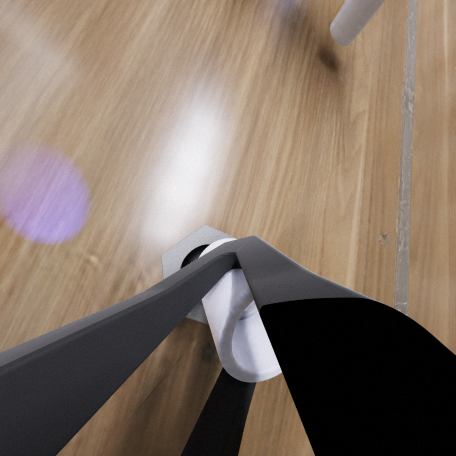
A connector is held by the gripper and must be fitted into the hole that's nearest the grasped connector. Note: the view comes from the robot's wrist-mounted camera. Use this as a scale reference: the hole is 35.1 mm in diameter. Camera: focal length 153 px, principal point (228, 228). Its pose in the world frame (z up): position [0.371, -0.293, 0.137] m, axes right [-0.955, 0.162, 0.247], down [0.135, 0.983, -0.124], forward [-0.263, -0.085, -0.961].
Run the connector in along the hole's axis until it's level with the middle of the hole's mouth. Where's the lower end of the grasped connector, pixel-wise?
(221, 265)

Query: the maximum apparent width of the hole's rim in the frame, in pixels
63 px

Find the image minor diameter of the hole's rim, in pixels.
59 px

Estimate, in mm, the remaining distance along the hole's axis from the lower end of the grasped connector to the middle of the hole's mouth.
Hard to tell when looking along the axis: about 9 to 20 mm. A look from the side would help.

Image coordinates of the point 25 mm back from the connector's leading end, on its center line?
(247, 294)

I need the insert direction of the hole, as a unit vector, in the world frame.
[0.00, 0.00, -1.00]

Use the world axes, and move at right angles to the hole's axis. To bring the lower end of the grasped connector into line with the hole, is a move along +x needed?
Yes

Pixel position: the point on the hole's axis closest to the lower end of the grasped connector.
(213, 277)

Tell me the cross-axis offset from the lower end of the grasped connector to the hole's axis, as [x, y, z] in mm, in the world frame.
[7.5, 3.4, 0.0]

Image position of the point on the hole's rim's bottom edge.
(209, 305)

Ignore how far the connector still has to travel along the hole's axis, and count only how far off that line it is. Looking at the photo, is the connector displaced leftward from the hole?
No

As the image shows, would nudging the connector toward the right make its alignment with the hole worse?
Yes

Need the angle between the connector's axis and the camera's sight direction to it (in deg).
31.0°

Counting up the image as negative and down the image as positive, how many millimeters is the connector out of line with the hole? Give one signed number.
-4.6 mm

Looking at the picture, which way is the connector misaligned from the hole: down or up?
Up

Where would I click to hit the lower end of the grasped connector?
(226, 268)

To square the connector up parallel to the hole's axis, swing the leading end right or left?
Right

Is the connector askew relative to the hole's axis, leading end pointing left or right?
Left

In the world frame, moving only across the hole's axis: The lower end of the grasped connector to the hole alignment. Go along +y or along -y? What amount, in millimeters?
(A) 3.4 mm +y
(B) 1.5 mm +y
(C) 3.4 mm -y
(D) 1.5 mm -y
A

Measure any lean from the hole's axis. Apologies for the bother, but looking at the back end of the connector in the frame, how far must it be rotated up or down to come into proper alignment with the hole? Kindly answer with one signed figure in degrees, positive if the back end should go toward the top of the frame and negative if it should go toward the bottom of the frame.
+16.4°

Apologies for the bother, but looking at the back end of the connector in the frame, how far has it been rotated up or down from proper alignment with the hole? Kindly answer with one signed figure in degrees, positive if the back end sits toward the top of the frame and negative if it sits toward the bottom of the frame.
-16.4°

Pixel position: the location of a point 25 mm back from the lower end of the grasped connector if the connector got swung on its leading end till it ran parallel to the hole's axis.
(241, 276)

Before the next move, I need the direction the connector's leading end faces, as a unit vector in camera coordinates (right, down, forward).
[-0.34, -0.17, 0.93]

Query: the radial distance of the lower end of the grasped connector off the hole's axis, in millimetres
8.2 mm
